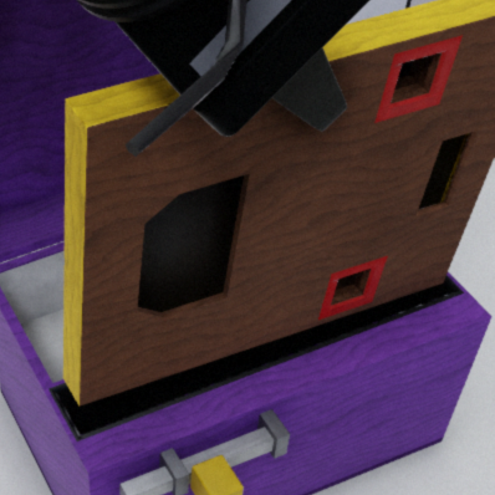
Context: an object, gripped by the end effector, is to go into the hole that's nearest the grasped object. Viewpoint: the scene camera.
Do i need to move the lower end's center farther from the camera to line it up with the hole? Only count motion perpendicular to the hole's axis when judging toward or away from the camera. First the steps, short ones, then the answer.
Lower end at [259, 329], hole at [258, 339]
Gap along the axis ≈ 12.5 mm
Pushed straight in, it lands at [256, 349]
Its miss has a component of 9.6 px closer to the camera
Scale that way ≈ 1.78 px/mm
Offset = 9.6 / 1.78 = 5.4 mm
Answer: Yes

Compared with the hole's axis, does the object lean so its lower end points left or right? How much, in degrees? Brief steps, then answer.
Lower end at [259, 329]
50 mm back along its center line: [280, 238]
If it were straight, that would be at [271, 240]
The difference has a component of 8.0 px right
At about 2.74 px/mm, that's 8.0 / 2.74 = 2.9 mm
Its top leans asin(2.9 / 50) = 3° that way, so its lower end points left
Answer: Left, 3 deg

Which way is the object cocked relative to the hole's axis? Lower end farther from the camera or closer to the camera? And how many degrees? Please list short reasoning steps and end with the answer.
Lower end at [259, 329]
50 mm back along its center line: [280, 238]
If it were straight, that would be at [271, 240]
The difference has a component of 3.6 px farther from the camera
At about 1.86 px/mm, that's 3.6 / 1.86 = 1.9 mm
Its top leans asin(1.9 / 50) = 2° that way, so its lower end points closer to the camera
Answer: Closer, 2 deg

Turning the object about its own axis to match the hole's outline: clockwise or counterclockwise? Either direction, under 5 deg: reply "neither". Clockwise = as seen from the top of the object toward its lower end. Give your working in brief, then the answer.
Across its lower end, its midline runs from [71, 392] to [432, 271]
Matched to the hole, that would run from [70, 391] to [433, 273]
So it's rolled about 1° counterclockwise
Answer: neither

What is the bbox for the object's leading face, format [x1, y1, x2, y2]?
[62, 260, 443, 407]

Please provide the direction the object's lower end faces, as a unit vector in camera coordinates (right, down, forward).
[0.03, 0.64, 0.77]

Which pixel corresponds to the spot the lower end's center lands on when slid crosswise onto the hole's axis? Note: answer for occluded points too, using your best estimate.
[261, 319]
